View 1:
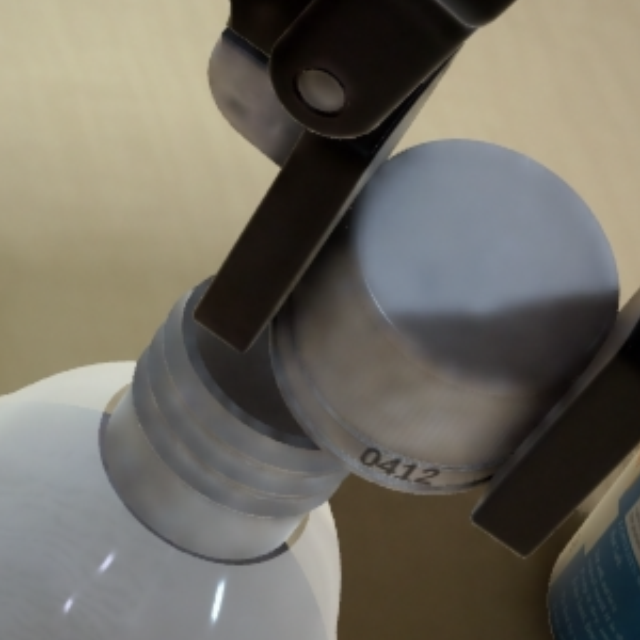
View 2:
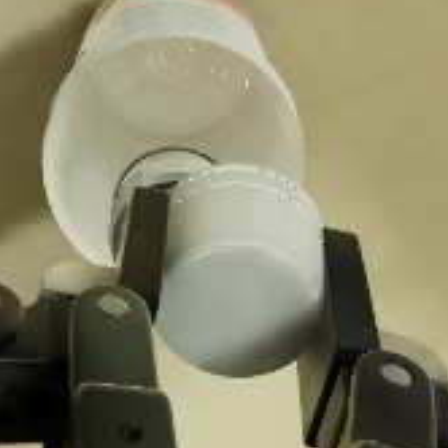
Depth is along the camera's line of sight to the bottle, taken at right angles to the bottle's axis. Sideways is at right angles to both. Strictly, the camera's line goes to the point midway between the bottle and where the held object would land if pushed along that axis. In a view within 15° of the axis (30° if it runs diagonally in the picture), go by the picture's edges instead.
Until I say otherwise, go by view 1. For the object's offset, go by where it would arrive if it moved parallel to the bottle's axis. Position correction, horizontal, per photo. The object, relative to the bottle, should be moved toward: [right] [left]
Left
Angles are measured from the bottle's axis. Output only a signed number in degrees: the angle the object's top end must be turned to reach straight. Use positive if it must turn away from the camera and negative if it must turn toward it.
16
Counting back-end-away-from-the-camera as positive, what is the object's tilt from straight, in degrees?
-16 degrees
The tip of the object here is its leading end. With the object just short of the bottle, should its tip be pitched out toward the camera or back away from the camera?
Out toward the camera
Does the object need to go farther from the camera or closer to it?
Closer to the camera, by 6.3 mm.
